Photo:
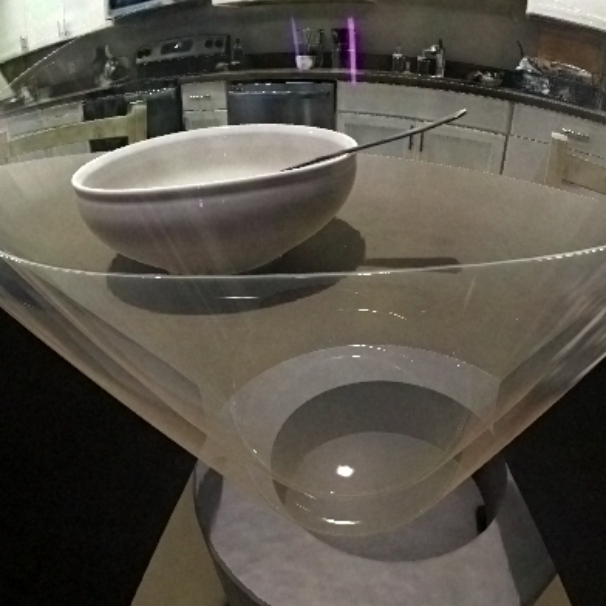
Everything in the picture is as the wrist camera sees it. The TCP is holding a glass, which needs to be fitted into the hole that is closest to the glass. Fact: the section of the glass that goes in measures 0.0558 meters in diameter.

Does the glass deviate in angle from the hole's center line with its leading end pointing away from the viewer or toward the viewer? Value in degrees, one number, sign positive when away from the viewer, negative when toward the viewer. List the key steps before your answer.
If it were straight, the glass would be seen about 45° from end-on
It's seen about 27° from end-on
Its back end leans 45 - 27 = 18° toward the viewer, so its leading end points away from the viewer
Answer: 18
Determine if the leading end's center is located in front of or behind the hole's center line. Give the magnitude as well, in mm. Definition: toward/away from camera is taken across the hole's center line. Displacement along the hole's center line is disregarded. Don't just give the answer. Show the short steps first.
Leading end at (351, 429), hole at (391, 456)
Gap along the axis ≈ 9.0 mm
Pushed straight in, it lands at (350, 456)
Its miss has a component of 3.8 px toward the viewer
Scale that way ≈ 3.14 px/mm
Offset = 3.8 / 3.14 = 1.2 mm
Answer: in front, 1.2 mm
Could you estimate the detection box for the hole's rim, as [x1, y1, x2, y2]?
[270, 380, 507, 561]
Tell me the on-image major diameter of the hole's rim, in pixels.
237 px
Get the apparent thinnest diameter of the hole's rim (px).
179 px
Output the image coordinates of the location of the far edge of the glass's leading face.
(361, 340)
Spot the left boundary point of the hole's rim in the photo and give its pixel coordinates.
(273, 444)
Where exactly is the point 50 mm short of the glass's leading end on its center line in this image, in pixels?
(343, 262)
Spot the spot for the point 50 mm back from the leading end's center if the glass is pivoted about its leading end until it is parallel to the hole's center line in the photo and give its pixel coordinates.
(362, 209)
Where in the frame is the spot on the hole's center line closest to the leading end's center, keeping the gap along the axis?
(394, 430)
